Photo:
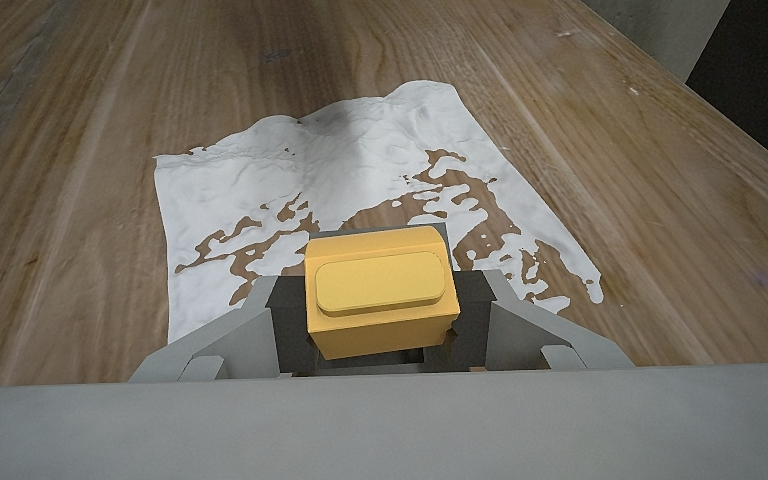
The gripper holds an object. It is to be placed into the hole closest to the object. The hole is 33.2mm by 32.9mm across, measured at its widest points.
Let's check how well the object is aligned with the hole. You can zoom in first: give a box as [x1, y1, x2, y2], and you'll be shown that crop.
[220, 140, 560, 480]
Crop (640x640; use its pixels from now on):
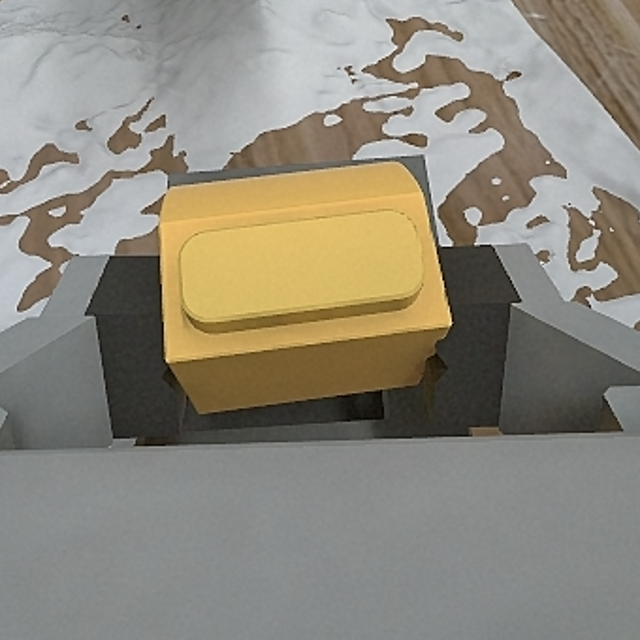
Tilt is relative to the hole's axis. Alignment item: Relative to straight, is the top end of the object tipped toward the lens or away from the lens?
The top end is tipped 12° toward the lens.
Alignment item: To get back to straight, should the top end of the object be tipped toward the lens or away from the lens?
The top end should be tipped 12° away from the lens.
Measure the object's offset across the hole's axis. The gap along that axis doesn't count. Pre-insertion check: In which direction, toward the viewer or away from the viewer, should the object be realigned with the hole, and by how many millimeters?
Away from the viewer, 4.8 mm
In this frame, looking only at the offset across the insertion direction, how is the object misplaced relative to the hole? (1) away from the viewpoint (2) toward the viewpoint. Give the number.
2
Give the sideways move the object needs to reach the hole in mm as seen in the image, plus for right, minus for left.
-2.6 mm
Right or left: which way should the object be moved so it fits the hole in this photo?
left
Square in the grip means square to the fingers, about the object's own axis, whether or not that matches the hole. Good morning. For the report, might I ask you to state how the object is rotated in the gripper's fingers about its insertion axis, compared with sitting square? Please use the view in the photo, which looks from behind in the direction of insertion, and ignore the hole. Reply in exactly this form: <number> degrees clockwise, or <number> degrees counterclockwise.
6 degrees counterclockwise
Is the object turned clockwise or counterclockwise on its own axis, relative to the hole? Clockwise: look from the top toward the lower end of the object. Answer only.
Counterclockwise
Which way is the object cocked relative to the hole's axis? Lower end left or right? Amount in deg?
2° left
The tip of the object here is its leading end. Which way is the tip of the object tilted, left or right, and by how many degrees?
Left, 2 degrees
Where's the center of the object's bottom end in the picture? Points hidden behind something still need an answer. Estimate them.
(295,295)
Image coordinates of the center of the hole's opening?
(286,334)
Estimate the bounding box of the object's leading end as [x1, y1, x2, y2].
[184, 191, 418, 414]
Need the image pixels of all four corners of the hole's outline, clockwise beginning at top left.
(197,261), (372,249), (390,418), (186,431)
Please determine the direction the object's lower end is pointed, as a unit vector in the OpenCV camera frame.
[0.00, 0.46, 0.89]
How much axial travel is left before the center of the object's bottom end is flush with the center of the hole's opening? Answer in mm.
20.3 mm
